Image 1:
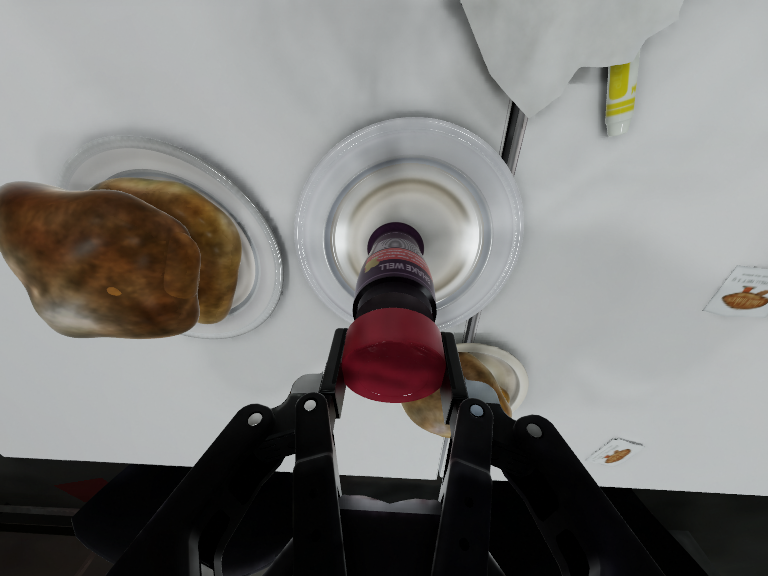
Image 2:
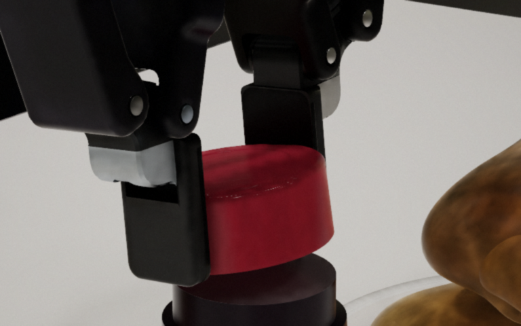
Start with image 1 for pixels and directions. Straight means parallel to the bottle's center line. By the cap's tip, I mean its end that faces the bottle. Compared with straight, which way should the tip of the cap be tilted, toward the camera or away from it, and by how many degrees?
Away from the camera, 8.7°
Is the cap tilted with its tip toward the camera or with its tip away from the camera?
It's tilted 8.7° with its tip toward the camera.
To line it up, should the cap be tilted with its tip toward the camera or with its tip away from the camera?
Tilt it 8.7° with its tip away from the camera.
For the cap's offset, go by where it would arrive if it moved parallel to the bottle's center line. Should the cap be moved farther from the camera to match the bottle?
No
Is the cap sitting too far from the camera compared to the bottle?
Yes
